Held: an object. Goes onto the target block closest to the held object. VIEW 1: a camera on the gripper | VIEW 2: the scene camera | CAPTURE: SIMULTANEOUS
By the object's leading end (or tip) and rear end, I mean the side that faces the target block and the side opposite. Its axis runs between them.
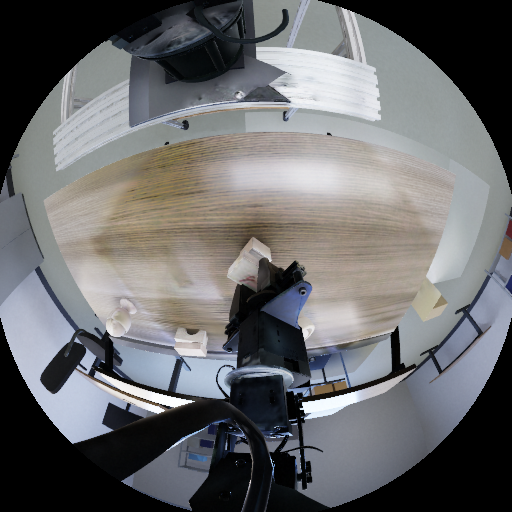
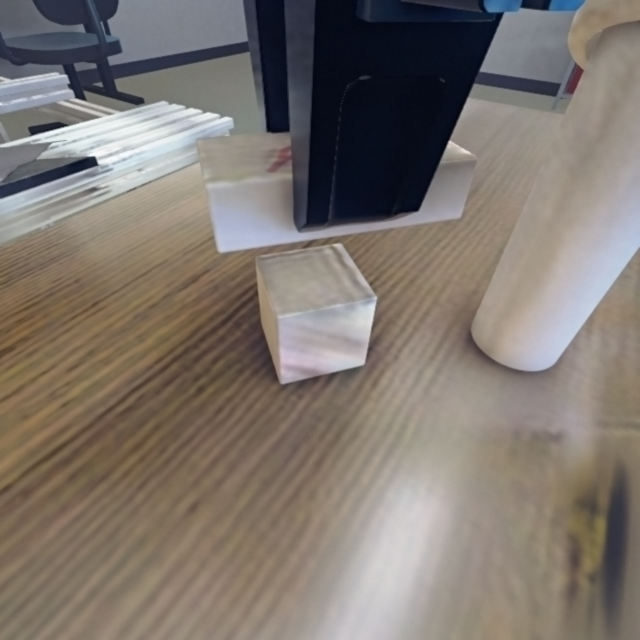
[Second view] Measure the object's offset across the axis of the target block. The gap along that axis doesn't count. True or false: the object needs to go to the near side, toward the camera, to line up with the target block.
True
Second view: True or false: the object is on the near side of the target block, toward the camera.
False
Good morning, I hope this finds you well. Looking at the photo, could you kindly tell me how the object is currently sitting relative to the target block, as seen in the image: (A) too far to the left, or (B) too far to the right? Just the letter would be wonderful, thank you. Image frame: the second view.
B
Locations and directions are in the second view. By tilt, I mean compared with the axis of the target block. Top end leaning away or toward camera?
away
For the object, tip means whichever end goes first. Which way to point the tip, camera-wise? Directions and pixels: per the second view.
Away from the camera.
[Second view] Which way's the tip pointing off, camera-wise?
Toward the camera.
